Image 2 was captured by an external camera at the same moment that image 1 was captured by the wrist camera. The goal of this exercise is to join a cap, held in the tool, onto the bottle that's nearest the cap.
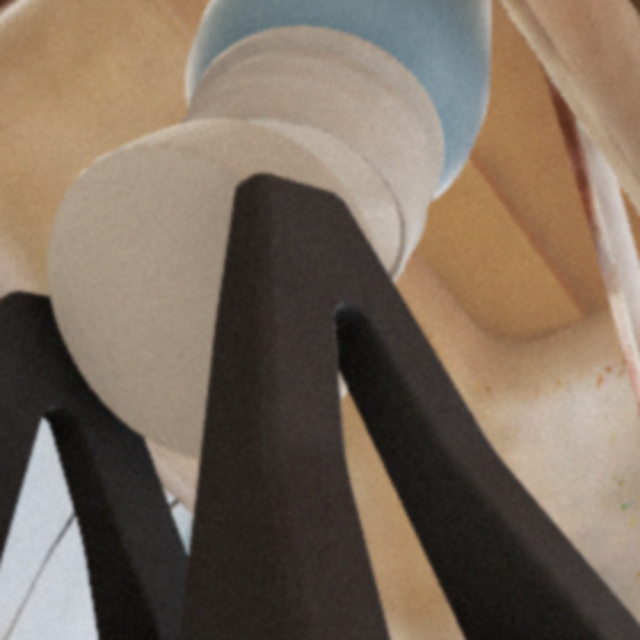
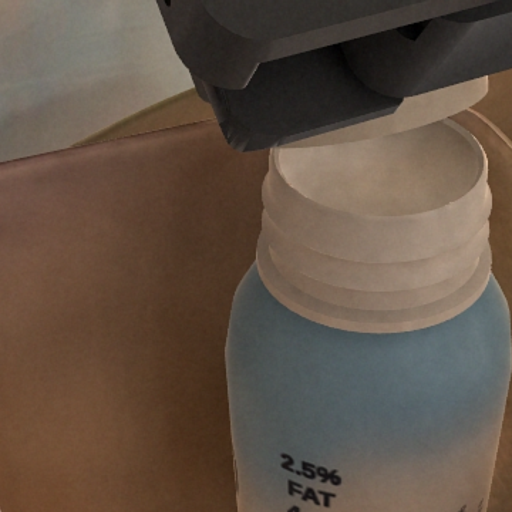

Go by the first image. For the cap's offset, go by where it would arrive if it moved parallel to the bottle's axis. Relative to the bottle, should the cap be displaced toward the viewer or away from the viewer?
Toward the viewer
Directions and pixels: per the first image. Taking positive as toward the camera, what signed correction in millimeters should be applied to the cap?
+2 mm
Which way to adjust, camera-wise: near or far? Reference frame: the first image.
Near.
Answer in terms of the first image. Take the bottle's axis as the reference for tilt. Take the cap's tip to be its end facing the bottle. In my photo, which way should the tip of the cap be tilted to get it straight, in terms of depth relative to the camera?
Toward the camera
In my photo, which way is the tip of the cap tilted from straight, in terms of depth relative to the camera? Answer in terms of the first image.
Away from the camera
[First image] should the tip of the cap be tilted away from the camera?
no
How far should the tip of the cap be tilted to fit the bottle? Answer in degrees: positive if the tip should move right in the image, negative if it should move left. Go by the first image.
-20°
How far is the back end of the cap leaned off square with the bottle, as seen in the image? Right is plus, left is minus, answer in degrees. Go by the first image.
-20°
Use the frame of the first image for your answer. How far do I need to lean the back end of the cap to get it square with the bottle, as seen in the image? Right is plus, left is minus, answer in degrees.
20°
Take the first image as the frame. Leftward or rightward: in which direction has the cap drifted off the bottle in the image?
Leftward
